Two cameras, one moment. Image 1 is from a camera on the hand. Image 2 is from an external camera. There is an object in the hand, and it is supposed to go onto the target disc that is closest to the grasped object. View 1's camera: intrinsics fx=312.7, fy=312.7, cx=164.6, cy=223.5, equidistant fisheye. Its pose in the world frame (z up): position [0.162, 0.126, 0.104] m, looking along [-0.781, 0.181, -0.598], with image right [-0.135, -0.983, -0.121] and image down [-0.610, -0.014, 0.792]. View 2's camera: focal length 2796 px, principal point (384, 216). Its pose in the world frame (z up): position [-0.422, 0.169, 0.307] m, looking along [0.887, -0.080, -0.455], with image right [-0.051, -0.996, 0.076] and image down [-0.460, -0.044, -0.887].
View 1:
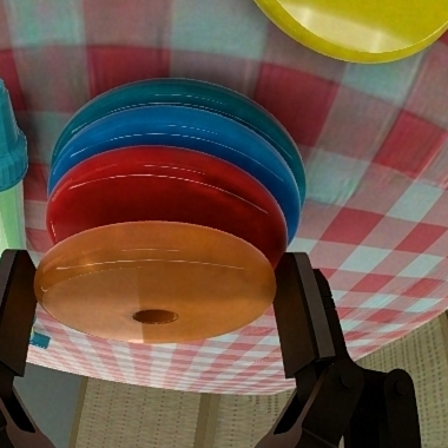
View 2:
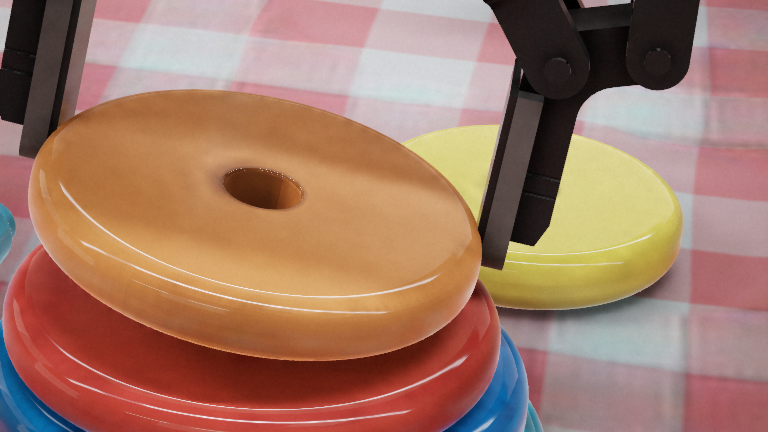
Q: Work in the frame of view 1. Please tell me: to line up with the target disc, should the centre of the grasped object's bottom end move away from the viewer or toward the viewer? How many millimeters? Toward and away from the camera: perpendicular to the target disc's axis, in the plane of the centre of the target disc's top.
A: 1.2 mm toward
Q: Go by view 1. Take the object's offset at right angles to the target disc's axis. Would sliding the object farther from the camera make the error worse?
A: Yes
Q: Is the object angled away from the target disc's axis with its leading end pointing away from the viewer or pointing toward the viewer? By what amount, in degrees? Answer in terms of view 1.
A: 0°
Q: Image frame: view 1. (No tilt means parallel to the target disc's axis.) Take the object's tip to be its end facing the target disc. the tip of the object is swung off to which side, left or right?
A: left
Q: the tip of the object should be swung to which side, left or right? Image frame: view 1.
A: right
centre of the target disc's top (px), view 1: (161, 259)
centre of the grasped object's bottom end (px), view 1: (155, 285)
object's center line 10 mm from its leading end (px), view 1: (154, 309)
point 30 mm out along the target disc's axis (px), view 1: (150, 332)
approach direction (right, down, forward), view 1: [0.12, -0.79, 0.60]
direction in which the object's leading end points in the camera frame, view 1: [-0.01, -0.81, 0.59]
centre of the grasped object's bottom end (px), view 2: (250, 246)
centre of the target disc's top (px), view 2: (254, 293)
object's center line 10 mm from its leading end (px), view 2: (260, 201)
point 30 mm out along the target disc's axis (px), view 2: (263, 155)
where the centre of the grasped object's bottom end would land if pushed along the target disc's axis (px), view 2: (247, 295)
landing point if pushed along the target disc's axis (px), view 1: (158, 260)
